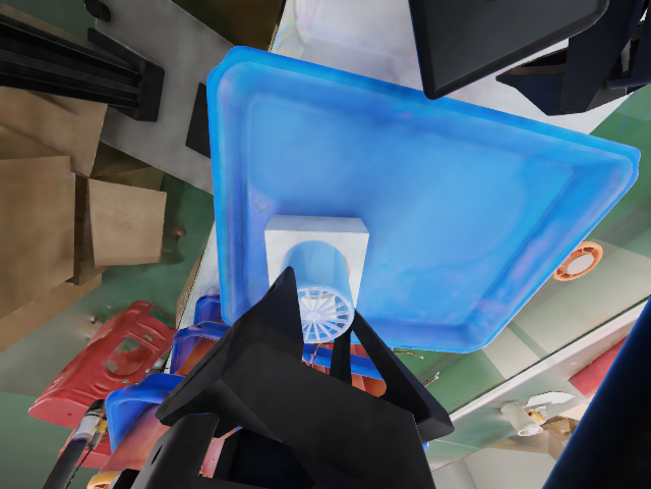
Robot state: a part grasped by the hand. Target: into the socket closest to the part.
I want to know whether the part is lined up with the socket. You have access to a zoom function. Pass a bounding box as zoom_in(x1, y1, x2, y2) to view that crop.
zoom_in(230, 180, 400, 350)
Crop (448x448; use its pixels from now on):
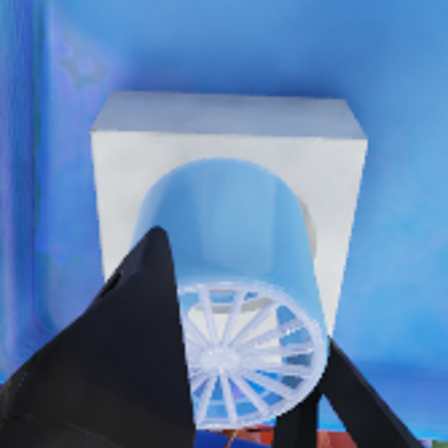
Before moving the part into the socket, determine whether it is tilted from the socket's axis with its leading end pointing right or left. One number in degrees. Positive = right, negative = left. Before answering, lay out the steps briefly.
Leading end at (220,231)
50 mm back along its center line: (219,348)
If it were straight, that would be at (220,347)
The difference has a component of 1.7 px left
At about 4.01 px/mm, that's 1.7 / 4.01 = 0.4 mm
Its tail end leans asin(0.4 / 50) = 0° that way
Answer: 0
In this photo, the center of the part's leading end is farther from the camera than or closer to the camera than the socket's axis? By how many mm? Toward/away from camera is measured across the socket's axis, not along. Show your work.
Leading end at (220,231), socket at (229,248)
Gap along the axis ≈ 1.9 mm
Pushed straight in, it lands at (220,227)
Its miss has a component of 20.4 px closer to the camera
Scale that way ≈ 2.39 px/mm
Offset = 20.4 / 2.39 = 8.5 mm
Answer: closer, 8.5 mm
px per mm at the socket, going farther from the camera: 2.3
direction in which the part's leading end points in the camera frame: [-0.04, -0.48, 0.88]
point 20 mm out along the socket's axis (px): (230,287)
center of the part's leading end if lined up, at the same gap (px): (229,251)
